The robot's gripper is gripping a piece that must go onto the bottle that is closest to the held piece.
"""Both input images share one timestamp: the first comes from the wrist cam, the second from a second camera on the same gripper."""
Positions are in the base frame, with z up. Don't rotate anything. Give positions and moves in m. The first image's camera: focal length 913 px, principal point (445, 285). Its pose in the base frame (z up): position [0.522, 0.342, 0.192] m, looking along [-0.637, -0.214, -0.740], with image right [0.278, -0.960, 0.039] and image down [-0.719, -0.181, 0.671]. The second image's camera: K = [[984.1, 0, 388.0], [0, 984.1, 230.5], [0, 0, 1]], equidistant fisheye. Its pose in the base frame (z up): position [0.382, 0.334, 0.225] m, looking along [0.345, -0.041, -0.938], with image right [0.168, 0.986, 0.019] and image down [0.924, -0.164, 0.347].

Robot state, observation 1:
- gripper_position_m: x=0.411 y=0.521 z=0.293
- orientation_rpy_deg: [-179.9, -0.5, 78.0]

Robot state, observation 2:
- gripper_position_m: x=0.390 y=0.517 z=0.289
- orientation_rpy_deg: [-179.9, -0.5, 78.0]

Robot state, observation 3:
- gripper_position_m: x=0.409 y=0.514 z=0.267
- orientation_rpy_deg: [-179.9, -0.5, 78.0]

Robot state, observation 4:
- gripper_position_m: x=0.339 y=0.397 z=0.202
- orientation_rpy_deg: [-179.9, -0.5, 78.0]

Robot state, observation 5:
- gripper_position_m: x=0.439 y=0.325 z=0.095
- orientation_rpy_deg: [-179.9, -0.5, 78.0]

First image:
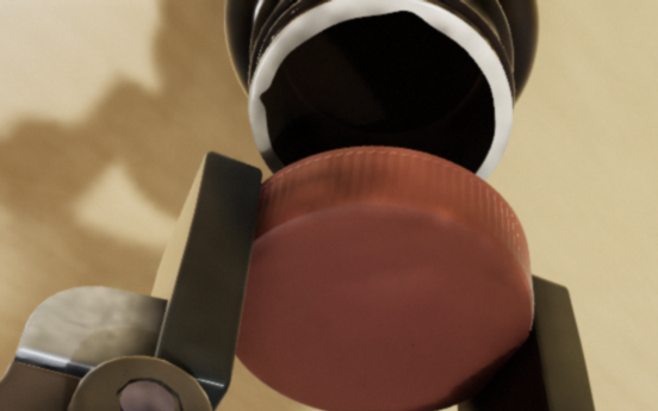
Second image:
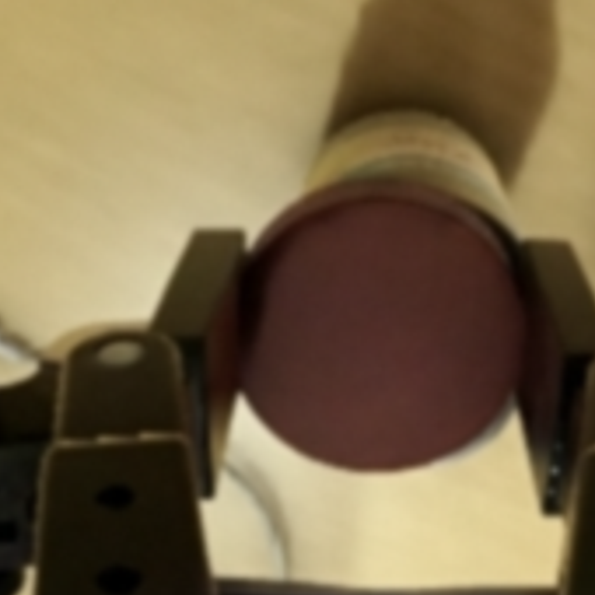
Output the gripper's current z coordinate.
0.095

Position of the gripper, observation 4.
x=0.339 y=0.397 z=0.202

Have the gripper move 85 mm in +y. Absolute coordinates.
x=0.439 y=0.410 z=0.095

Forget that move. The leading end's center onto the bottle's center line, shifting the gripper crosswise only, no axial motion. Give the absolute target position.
x=0.456 y=0.329 z=0.095
